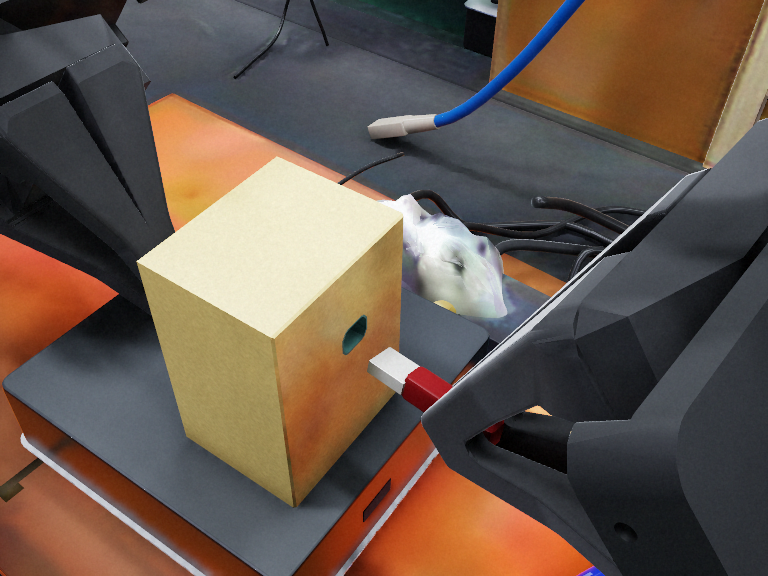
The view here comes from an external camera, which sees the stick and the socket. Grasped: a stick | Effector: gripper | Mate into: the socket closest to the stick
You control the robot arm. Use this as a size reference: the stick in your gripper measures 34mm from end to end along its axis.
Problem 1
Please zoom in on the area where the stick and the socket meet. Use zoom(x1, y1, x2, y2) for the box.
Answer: zoom(290, 260, 470, 440)
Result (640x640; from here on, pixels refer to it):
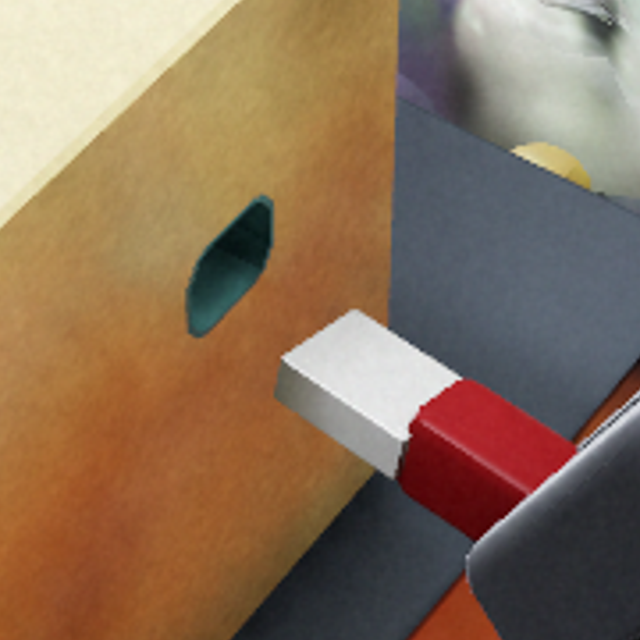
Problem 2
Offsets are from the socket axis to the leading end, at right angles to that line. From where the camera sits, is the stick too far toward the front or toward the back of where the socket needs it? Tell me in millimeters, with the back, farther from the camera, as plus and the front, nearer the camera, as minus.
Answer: +2.9 mm
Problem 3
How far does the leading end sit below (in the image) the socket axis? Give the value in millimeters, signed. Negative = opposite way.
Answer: 2.4
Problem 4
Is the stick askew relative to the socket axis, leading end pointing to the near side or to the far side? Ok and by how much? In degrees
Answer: Far side, 2.8 degrees
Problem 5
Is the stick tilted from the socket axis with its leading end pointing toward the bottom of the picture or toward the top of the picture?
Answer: Up
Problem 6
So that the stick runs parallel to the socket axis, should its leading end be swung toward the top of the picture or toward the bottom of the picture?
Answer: Down
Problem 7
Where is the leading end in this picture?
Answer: (313,352)
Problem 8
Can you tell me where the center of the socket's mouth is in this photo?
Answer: (230,266)
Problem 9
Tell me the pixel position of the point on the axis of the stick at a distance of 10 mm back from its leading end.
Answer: (430,430)
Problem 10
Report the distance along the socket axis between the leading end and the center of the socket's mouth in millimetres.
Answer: 6.9 mm
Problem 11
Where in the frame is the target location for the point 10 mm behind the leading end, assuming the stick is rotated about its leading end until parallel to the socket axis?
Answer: (439,420)
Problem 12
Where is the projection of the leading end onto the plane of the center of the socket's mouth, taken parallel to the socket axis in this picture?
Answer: (229,306)
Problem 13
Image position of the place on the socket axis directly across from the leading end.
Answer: (316,312)
